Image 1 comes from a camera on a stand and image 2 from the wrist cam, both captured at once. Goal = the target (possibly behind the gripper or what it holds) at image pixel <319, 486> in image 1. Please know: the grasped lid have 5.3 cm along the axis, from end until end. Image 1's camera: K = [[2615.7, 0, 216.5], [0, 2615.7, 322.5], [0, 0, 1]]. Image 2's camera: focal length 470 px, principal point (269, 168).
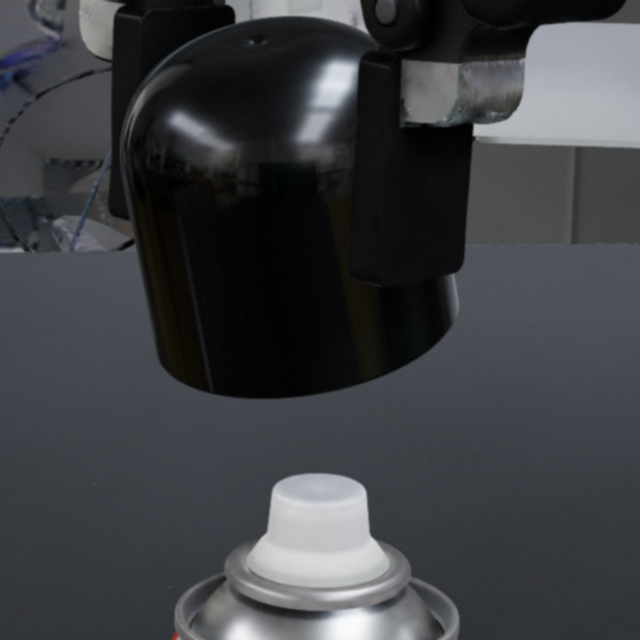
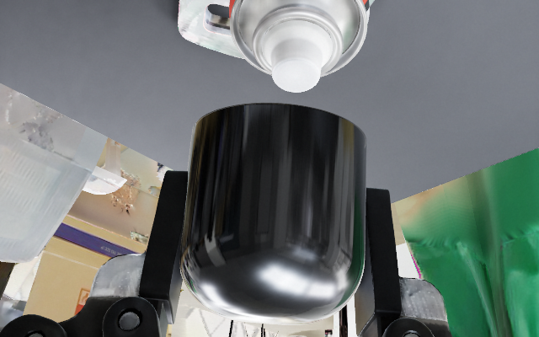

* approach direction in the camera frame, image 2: [0.06, -0.83, 0.56]
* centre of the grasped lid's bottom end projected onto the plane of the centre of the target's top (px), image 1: (303, 480)
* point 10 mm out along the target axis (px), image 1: (320, 432)

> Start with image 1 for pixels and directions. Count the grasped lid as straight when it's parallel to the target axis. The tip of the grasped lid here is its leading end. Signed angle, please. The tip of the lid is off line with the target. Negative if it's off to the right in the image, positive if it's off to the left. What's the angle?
-10°
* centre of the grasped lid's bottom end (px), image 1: (306, 324)
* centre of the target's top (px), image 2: (295, 77)

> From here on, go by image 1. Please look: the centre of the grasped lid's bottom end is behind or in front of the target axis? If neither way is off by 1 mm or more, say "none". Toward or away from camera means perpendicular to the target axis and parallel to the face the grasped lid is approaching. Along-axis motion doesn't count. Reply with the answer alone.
behind
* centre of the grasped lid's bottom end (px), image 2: (279, 141)
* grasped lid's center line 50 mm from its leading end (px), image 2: (266, 312)
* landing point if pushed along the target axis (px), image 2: (283, 74)

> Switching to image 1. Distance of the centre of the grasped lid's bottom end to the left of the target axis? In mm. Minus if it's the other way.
2.8

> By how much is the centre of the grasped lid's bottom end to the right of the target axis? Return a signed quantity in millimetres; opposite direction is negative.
-2.8

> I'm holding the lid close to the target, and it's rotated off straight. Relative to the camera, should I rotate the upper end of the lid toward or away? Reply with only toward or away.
away

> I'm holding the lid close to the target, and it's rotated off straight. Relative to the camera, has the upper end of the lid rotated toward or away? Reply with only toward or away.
toward
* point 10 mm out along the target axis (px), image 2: (294, 99)
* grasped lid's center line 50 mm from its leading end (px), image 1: (258, 55)

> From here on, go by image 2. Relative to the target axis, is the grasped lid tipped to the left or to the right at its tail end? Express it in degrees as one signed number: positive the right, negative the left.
-1
